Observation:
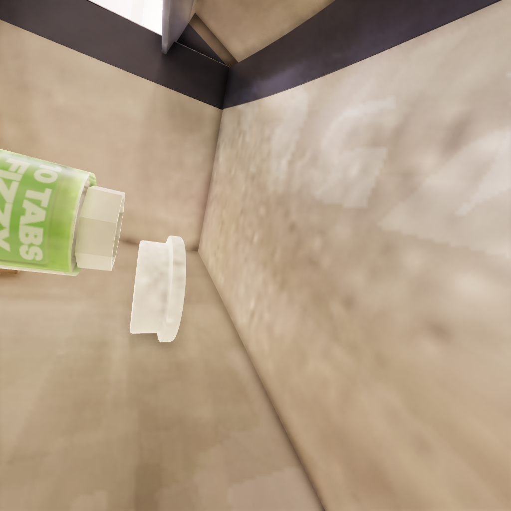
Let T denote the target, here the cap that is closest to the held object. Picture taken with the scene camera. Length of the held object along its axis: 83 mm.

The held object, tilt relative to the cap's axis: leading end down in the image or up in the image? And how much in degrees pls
down, 3.0 degrees

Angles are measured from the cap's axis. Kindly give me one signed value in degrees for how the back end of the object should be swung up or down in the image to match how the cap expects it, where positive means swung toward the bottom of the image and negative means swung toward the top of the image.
+3.0°

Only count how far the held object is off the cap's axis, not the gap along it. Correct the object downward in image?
Yes

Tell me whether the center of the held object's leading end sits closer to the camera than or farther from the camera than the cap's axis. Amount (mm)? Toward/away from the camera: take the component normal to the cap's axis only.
Hard to tell from this view: somewhere between 8 mm closer and 7 mm farther. A closer look or another angle would help.

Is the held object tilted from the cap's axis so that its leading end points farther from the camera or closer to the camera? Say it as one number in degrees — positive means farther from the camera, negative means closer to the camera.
0.9

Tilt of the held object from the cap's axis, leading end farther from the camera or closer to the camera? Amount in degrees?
farther, 0.9 degrees
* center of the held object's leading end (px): (118, 231)
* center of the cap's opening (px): (135, 285)
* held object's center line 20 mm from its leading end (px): (32, 216)
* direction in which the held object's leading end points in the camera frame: [0.88, 0.15, 0.45]
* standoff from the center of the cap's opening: 6 mm
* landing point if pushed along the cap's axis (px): (141, 233)
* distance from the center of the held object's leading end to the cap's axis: 16 mm
